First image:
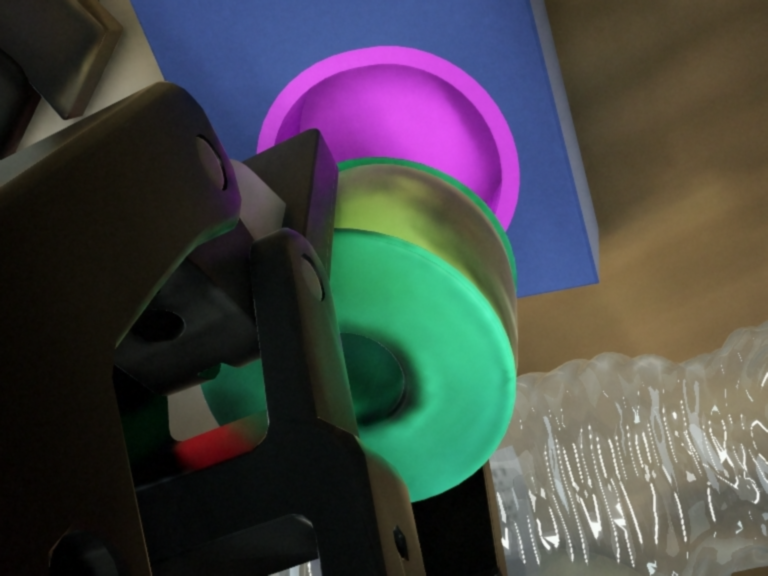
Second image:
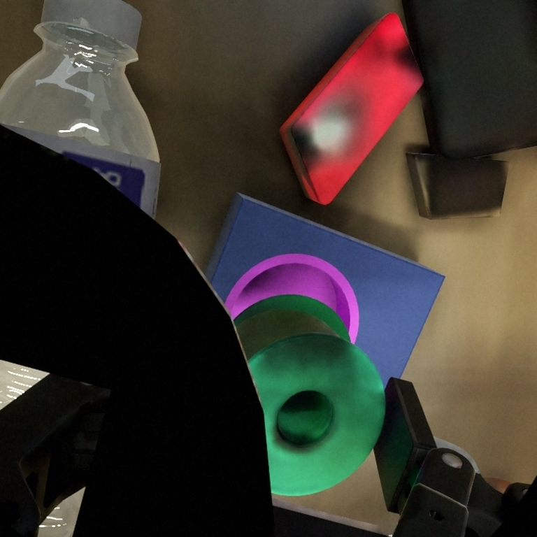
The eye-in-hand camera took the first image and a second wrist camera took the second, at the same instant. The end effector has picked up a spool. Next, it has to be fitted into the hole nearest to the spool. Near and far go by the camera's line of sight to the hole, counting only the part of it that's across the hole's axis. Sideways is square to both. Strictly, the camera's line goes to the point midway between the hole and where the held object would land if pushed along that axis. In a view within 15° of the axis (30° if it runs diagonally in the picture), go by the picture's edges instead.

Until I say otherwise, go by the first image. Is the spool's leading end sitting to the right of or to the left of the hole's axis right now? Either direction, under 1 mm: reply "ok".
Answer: right
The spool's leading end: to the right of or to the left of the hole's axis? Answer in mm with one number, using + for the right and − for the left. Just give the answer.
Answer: 8.5
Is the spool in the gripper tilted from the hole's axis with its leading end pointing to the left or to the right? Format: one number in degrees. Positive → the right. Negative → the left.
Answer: -1
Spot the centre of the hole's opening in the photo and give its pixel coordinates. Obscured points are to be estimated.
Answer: (384,176)
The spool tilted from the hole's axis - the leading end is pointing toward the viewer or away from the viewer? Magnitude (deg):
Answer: away, 4°
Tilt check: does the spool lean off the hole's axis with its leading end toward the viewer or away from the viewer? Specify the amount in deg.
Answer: away, 4°
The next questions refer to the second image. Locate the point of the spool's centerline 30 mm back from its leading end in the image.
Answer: (303,406)
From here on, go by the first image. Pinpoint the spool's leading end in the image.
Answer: (382,280)
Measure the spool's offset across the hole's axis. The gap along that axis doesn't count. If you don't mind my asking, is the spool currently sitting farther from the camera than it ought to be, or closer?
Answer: farther
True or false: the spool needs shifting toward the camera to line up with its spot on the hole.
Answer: True
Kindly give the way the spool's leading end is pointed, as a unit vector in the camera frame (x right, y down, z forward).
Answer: [0.16, -0.43, 0.89]
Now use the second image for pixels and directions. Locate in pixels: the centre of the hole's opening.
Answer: (290,325)
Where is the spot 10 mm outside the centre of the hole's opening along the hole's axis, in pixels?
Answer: (294,333)
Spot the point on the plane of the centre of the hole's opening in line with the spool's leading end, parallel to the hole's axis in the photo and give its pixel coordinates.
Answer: (268,331)
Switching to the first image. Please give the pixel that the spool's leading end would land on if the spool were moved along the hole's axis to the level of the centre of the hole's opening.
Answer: (414,201)
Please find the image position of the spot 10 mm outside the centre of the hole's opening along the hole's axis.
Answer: (374,194)
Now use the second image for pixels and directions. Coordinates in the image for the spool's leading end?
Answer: (283,363)
